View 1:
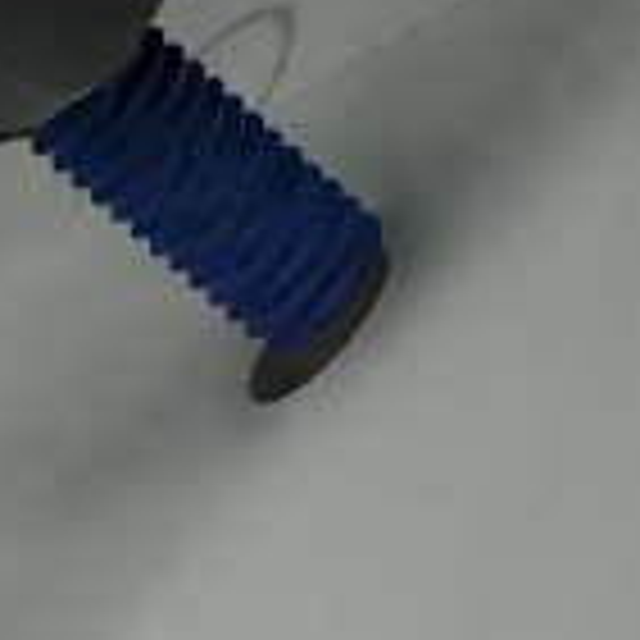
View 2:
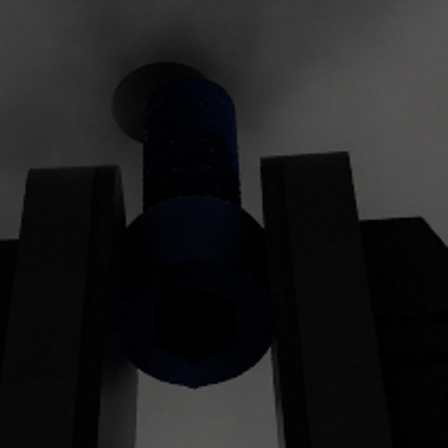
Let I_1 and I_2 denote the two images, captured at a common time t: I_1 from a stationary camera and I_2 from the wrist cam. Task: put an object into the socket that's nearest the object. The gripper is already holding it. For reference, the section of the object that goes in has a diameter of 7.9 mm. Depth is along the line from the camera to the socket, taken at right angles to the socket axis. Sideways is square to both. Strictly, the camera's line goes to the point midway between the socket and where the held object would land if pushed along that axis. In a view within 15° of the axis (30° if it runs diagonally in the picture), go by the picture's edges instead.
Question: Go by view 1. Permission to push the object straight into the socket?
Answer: Not yet. Tilt the object's tail end 2.3° toward the viewer, pivoting on its leading end. Move the object 1.5 mm toward the bottom of the picture and 1.5 mm away from the viewer. Then push it straight in.
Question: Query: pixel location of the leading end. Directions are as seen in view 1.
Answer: (323, 287)
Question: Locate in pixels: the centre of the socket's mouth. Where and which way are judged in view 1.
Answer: (316, 323)
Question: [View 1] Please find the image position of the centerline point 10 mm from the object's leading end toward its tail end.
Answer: (171, 155)
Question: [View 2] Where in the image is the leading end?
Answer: (189, 111)
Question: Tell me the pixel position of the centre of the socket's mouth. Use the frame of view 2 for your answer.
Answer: (164, 105)
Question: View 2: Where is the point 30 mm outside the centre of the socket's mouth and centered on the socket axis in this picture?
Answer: (174, 350)
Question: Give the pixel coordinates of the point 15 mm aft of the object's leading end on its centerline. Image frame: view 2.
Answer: (192, 218)
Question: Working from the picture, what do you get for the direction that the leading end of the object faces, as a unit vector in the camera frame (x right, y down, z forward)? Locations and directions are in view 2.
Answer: [-0.04, -0.47, 0.88]
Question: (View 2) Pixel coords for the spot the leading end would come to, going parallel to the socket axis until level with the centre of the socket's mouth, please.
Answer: (188, 101)
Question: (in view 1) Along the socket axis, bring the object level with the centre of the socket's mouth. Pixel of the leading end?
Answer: (346, 305)
